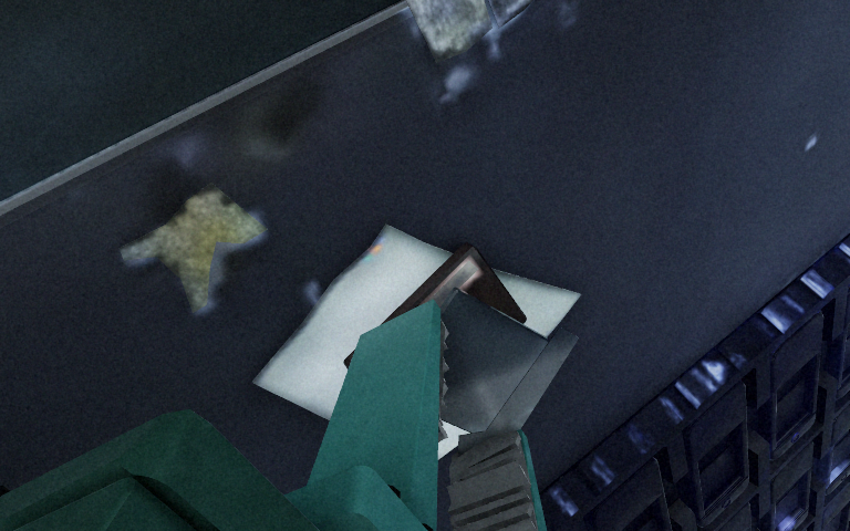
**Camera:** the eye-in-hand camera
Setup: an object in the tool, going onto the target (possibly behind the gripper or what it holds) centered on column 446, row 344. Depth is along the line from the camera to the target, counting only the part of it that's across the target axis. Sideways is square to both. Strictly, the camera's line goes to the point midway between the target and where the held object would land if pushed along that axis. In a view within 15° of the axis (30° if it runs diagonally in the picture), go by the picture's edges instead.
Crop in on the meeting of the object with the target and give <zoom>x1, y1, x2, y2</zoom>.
<zoom>260, 100, 590, 430</zoom>
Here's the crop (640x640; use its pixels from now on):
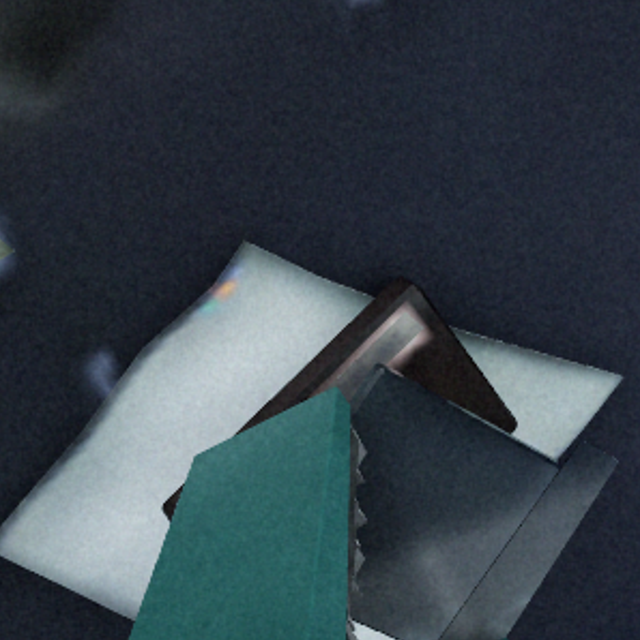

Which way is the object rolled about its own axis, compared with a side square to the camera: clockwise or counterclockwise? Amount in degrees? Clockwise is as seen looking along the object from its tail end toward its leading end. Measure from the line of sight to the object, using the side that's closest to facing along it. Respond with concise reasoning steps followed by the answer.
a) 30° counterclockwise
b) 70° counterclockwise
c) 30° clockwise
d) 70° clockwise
Across its leading end, its midline runs from (336, 605) to (470, 411)
Square to the camera, that would run from (295, 570) to (508, 451)
So it's rolled about 30° counterclockwise
=> a

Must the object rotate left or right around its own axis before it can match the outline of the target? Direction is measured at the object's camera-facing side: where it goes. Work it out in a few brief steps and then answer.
Across its leading end, its midline runs from (336, 605) to (470, 411)
Matched to the target, that would run from (307, 586) to (498, 434)
So it's rolled about 19° left
=> Right

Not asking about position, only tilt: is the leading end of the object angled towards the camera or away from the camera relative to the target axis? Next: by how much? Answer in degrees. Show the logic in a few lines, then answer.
If it were straight, the object would be seen about 46° from end-on
It's seen about 34° from end-on
Its tail end leans 46 - 34 = 12° towards the camera, so its leading end points away from the camera
=> Away, 12°

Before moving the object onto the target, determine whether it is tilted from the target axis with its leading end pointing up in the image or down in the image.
Up

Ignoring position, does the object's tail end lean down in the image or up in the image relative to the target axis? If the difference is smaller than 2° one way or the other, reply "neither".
Down
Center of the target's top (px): (361, 472)
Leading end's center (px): (402, 510)
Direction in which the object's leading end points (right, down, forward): [-0.20, -0.32, 0.93]
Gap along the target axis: 13.3 mm
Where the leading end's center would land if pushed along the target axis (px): (360, 470)
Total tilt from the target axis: 16°
